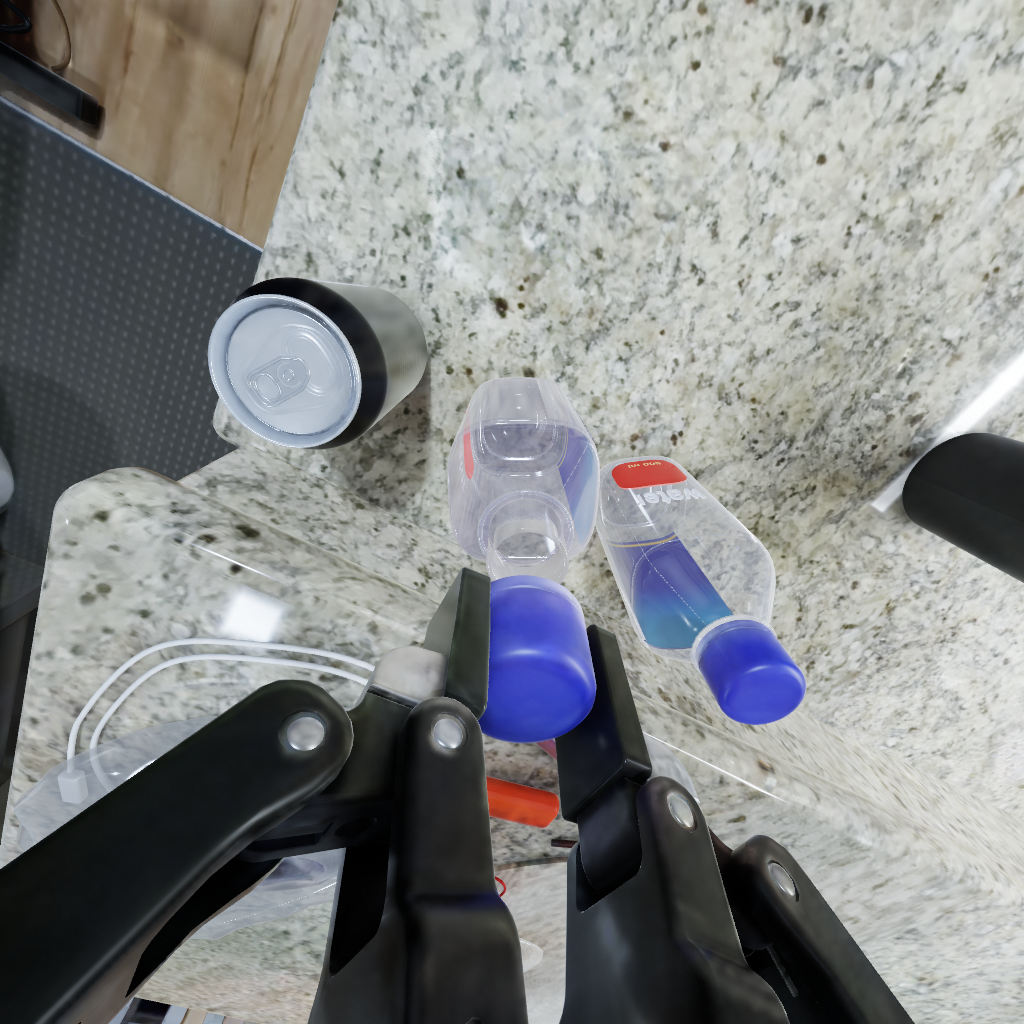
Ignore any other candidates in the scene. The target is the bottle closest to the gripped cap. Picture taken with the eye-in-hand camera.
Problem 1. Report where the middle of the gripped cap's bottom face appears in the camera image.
(522, 623)
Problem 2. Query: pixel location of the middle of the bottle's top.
(527, 563)
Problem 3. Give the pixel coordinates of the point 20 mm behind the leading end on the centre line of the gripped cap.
(524, 690)
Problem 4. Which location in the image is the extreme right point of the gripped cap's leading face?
(583, 621)
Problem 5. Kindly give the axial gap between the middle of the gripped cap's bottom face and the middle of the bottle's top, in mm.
27.3 mm
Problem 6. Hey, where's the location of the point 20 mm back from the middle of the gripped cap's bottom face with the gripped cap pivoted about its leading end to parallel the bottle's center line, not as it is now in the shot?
(524, 685)
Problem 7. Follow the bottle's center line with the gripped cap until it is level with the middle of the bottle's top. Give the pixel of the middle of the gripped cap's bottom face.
(520, 565)
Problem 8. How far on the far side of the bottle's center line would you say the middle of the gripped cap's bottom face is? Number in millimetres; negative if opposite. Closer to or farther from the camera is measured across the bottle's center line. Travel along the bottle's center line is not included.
0.5
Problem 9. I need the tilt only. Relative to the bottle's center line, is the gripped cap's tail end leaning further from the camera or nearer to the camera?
Further
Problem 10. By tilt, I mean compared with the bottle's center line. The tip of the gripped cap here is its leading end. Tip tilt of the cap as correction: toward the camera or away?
As correction, the tip should be tilted 3.9° away from the camera.
